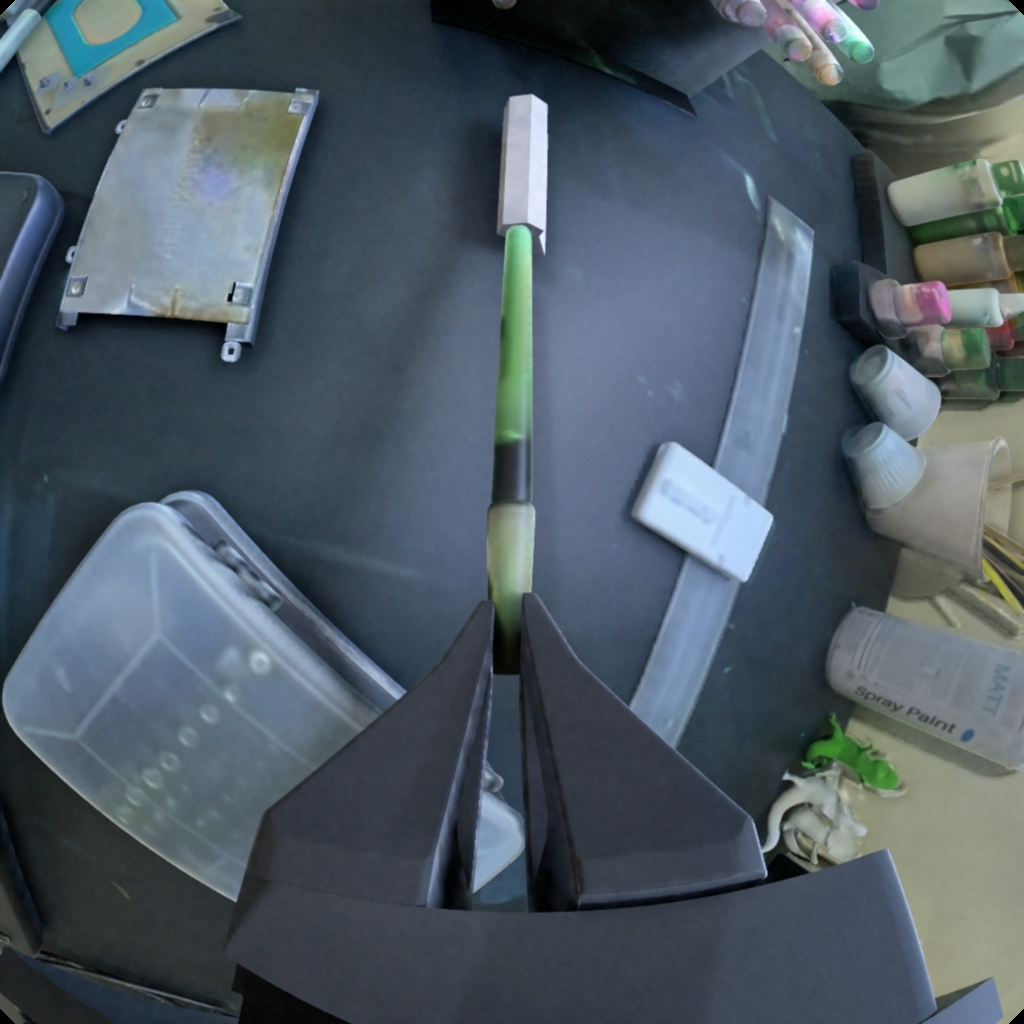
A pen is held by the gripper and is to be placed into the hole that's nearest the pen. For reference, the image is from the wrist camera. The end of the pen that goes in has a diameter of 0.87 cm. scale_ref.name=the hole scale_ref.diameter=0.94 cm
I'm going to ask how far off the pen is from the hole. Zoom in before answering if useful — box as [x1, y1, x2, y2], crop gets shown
[440, 190, 580, 330]
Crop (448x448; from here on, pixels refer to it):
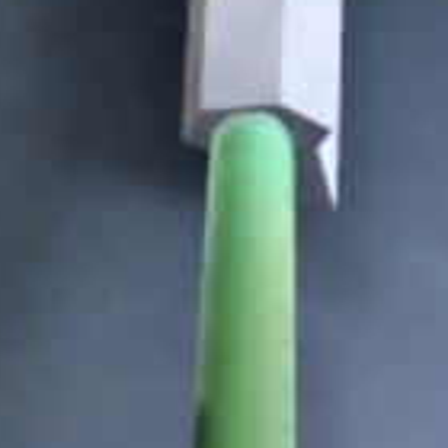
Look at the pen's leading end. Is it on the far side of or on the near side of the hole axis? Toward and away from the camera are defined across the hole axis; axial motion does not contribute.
Near side
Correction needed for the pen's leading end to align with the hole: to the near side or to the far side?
Far side
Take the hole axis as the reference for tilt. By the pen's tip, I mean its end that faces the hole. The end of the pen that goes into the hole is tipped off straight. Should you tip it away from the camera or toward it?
toward
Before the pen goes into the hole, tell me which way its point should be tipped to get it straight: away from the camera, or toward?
Toward
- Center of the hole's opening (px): [257, 135]
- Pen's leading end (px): [252, 130]
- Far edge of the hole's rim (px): [256, 153]
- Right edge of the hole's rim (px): [302, 137]
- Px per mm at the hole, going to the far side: 3.9
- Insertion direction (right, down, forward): [0.04, -0.99, -0.11]
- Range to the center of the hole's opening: 17.5 cm
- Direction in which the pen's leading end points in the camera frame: [0.03, -0.97, 0.23]
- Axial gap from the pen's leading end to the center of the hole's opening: 0.35 cm
